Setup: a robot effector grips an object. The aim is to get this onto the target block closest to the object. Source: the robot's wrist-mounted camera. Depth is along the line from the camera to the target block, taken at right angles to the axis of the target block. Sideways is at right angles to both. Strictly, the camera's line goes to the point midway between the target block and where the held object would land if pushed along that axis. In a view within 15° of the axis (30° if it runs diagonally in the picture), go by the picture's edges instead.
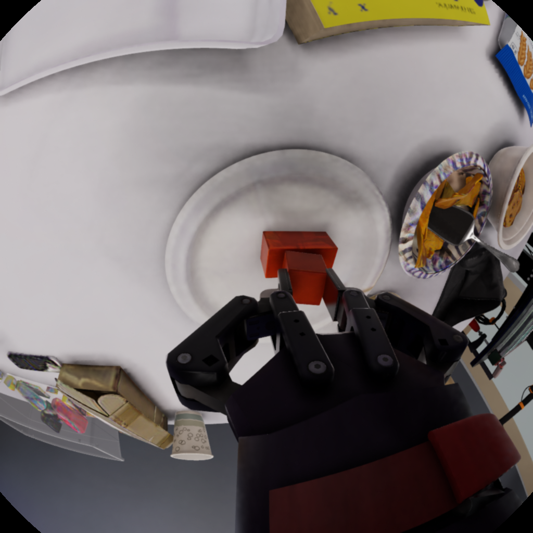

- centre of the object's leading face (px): (300, 268)
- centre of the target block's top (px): (302, 263)
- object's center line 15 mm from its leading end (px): (302, 278)
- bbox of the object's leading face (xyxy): [279, 250, 321, 284]
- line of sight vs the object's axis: 32°
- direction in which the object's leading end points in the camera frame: [-0.01, -0.51, 0.86]
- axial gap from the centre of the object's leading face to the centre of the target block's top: 0.0049 m
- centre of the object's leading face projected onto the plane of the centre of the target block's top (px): (298, 264)

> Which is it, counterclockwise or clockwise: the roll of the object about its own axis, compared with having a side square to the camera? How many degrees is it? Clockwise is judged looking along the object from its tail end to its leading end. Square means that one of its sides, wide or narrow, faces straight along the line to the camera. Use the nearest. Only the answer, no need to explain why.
23° clockwise

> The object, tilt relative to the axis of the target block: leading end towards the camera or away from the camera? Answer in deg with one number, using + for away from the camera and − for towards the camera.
11

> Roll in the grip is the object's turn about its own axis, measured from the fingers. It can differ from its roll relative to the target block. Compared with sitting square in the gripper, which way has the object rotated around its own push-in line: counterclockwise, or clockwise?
It has rotated clockwise, by 7 degrees.

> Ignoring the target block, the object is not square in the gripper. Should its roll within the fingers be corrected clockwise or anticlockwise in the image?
Anticlockwise

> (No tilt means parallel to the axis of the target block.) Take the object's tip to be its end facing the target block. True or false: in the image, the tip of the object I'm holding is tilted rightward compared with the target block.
True

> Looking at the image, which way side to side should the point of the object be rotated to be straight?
Left
